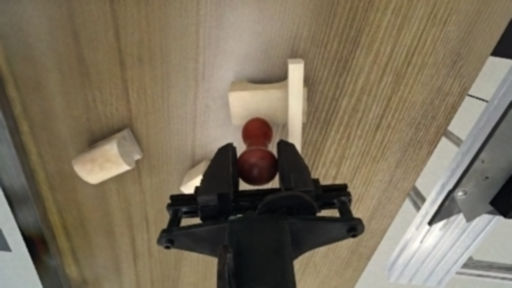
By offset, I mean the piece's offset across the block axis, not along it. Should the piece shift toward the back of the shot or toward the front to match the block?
Toward the front
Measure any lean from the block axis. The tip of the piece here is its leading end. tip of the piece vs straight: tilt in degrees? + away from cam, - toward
-4°
